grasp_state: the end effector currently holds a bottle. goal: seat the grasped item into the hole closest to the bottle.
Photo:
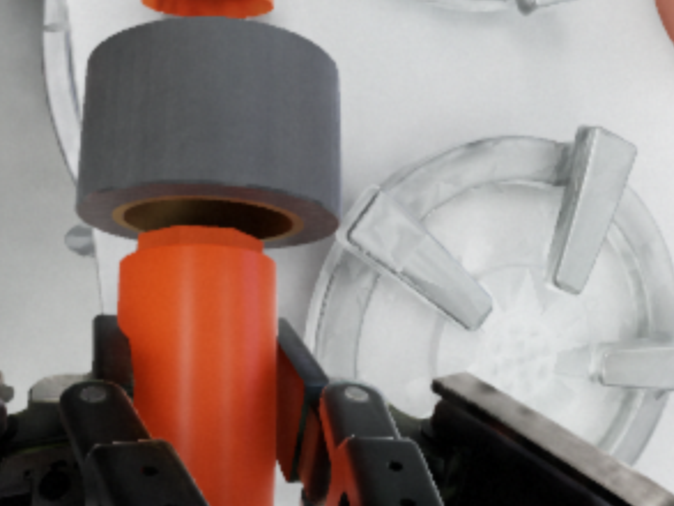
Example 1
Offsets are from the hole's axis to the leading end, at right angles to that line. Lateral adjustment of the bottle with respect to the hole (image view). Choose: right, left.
Right
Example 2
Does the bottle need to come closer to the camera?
Yes.
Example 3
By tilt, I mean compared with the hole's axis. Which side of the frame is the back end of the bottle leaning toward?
Right
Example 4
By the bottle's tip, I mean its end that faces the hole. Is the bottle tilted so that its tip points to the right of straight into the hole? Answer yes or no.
no
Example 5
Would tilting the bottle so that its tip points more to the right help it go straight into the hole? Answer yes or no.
yes
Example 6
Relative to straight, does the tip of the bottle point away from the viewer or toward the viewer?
away
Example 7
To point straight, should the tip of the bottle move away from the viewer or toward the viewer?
toward
